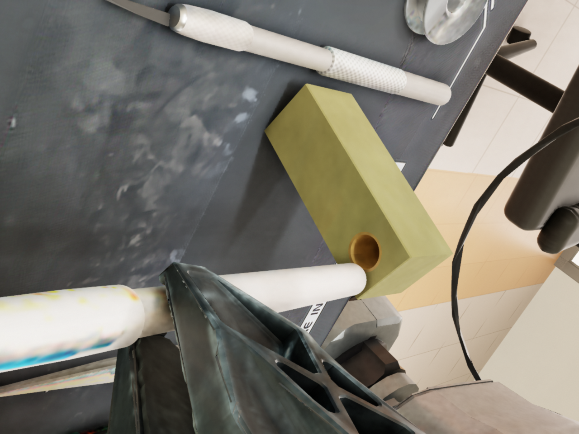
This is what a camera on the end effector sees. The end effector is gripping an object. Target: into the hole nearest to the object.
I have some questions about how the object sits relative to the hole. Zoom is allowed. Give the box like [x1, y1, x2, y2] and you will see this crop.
[220, 200, 420, 400]
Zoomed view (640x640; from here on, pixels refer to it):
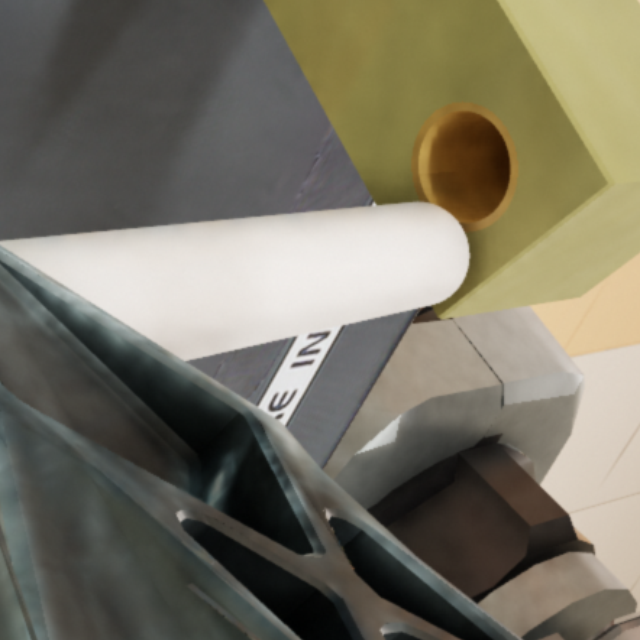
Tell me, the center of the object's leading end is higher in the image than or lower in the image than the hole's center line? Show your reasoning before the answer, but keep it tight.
Leading end at [420, 253], hole at [463, 166]
Gap along the axis ≈ 2.2 mm
Pushed straight in, it lands at [437, 251]
Its miss has a component of 82.0 px toward the bottom of the picture
Scale that way ≈ 12.38 px/mm
Offset = 82.0 / 12.38 = 6.6 mm
Answer: lower
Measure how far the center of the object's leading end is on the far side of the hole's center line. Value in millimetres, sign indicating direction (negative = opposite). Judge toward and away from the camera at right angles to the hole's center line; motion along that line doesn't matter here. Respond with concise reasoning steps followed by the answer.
Leading end at [420, 253], hole at [463, 166]
Gap along the axis ≈ 2.2 mm
Pushed straight in, it lands at [437, 251]
Its miss has a component of 34.8 px to the far side
Scale that way ≈ 10.02 px/mm
Offset = 34.8 / 10.02 = 3.5 mm
Answer: 3.5
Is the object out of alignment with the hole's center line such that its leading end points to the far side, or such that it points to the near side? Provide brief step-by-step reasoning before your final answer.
If it were straight, the object would be seen about 37° from end-on
It's seen about 21° from end-on
Its tail end leans 37 - 21 = 16° to the near side, so its leading end points to the far side
Answer: far side
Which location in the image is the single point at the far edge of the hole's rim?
[418, 171]
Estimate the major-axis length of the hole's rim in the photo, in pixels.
113 px
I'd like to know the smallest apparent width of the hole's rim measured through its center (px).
91 px
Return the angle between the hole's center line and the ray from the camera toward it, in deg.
36°
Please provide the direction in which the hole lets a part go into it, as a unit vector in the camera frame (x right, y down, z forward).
[0.67, 0.00, 0.74]
